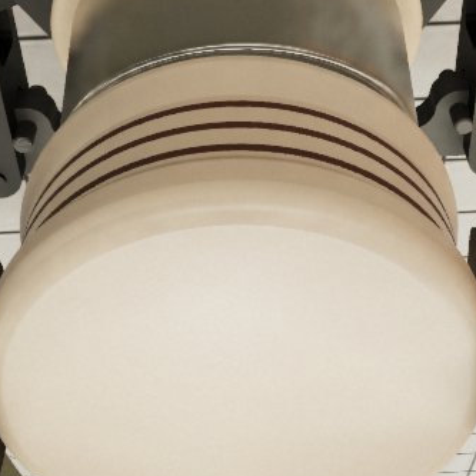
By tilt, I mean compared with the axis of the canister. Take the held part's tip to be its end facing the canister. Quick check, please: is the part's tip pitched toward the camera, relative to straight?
No
